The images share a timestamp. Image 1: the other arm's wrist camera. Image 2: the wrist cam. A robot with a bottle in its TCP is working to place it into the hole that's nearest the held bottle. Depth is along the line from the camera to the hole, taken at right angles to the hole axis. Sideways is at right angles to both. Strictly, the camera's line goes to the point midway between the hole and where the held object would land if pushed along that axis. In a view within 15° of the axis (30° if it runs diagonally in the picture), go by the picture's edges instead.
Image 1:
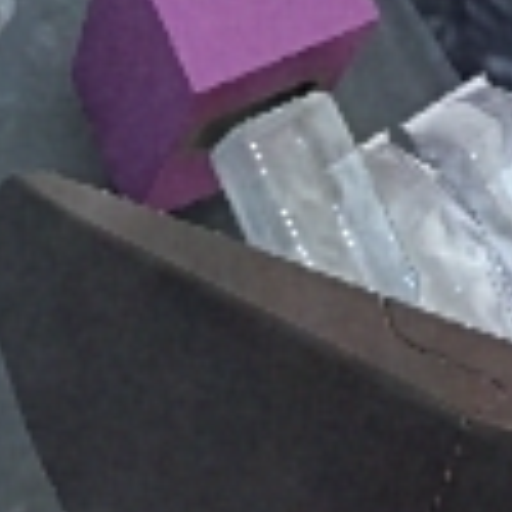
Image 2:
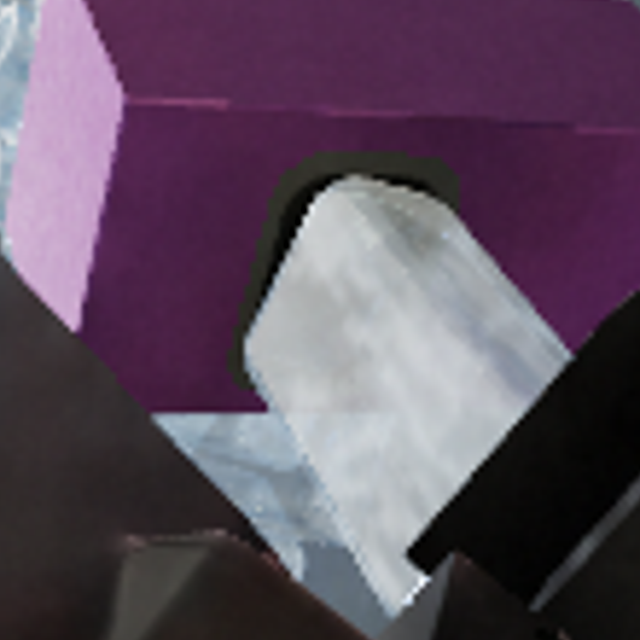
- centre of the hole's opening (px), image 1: (254, 115)
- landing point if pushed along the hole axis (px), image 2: (334, 268)
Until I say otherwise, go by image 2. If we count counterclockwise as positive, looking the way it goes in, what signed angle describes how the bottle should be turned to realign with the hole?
13°
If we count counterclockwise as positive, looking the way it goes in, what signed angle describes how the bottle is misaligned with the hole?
-13°
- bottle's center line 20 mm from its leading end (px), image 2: (396, 360)
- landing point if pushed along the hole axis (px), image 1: (262, 110)
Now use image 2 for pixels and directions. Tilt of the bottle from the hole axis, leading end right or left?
left
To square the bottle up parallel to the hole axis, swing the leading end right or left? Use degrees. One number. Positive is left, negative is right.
-4
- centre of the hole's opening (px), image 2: (343, 279)
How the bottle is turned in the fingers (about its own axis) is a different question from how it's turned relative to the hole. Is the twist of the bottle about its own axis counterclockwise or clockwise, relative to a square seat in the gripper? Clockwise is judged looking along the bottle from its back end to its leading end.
counterclockwise
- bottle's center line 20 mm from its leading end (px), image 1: (300, 189)
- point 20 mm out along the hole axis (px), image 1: (284, 184)
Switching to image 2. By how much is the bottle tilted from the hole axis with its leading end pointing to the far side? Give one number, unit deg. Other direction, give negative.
2
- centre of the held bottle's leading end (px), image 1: (267, 121)
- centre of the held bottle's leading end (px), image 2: (341, 281)
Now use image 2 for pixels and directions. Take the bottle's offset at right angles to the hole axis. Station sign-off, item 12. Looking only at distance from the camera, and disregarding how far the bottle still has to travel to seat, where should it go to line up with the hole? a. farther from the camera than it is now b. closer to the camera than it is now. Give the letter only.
a
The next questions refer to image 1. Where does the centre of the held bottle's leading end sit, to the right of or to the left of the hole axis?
right
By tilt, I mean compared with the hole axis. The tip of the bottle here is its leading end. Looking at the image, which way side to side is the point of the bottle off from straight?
Left
